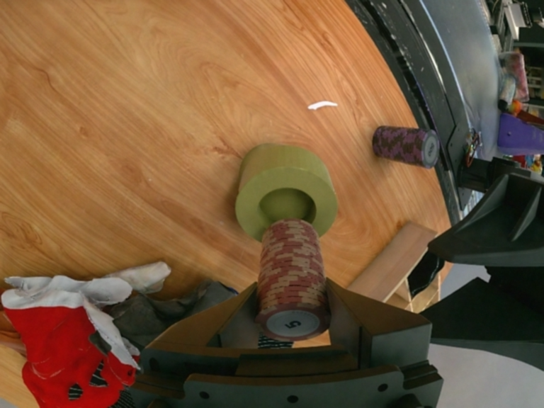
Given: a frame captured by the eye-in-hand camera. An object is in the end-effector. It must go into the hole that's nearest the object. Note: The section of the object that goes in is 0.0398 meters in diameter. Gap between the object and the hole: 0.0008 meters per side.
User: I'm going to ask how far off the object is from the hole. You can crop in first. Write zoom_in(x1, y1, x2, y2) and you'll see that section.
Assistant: zoom_in(180, 100, 390, 310)
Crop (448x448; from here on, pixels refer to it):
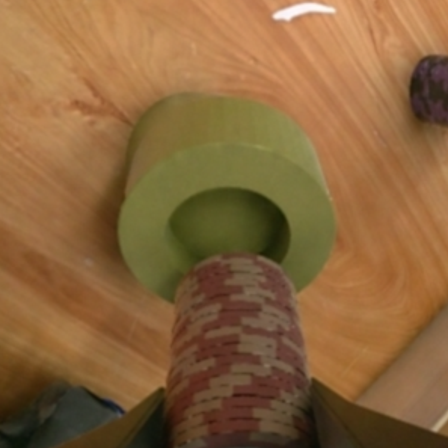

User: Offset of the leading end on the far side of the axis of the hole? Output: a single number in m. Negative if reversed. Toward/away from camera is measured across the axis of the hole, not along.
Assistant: 0.0168

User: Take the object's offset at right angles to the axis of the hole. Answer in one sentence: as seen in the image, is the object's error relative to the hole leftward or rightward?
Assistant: Its error is rightward.

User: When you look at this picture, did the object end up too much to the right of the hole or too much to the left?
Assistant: right

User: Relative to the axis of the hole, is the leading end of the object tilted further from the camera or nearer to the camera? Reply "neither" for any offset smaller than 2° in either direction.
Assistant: further

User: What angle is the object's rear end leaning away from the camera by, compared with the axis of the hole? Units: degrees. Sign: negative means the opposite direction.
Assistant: -5.7

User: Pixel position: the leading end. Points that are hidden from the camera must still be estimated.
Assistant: (236, 301)

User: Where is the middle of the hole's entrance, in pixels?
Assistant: (227, 240)

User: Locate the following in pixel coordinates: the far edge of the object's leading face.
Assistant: (237, 344)

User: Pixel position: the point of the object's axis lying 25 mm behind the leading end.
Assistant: (237, 356)

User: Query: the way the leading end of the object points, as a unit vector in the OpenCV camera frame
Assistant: [0.04, -0.52, 0.86]

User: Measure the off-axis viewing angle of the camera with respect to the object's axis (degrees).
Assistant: 39.8

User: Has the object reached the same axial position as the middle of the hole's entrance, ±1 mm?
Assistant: no

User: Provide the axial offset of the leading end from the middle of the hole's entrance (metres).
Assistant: 0.0109

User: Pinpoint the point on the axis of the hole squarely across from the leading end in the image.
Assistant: (228, 263)

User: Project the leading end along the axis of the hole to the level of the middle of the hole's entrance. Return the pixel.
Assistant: (235, 278)
